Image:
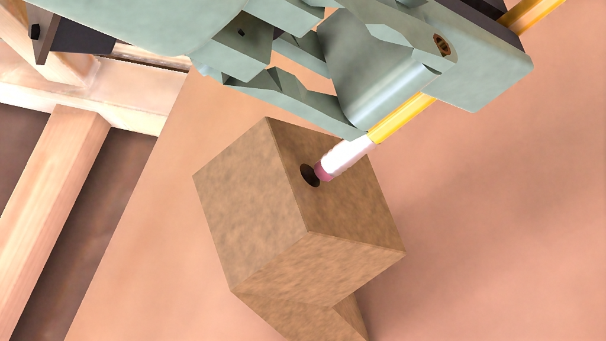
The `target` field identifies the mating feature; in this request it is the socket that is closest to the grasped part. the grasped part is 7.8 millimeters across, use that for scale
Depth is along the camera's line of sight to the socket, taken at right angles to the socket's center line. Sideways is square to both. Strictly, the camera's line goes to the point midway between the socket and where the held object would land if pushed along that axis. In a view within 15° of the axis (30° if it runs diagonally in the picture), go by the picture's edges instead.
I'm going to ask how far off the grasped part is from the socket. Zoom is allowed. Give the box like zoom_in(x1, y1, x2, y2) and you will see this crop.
zoom_in(270, 130, 370, 230)
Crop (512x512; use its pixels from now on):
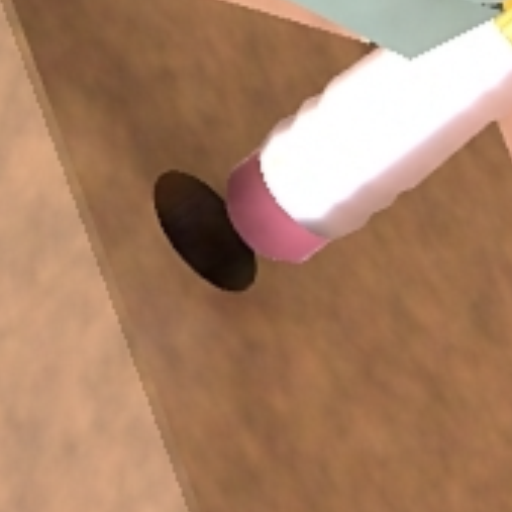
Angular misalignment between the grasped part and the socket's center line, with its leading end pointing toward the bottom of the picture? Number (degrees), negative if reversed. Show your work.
Leading end at (255, 224)
20 mm back along its center line: (500, 35)
If it were straight, that would be at (500, 37)
The difference has a component of 1.8 px toward the top of the picture
At about 17.56 px/mm, that's 1.8 / 17.56 = 0.1 mm
Its rear end leans asin(0.1 / 20) = 0° that way
Answer: 0
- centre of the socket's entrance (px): (205, 231)
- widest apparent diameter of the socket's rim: 143 px
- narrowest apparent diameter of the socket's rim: 69 px
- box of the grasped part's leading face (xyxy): [214, 175, 297, 273]
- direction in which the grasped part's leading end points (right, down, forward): [-0.69, 0.54, 0.48]
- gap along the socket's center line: 2.5 mm
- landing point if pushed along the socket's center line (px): (225, 247)
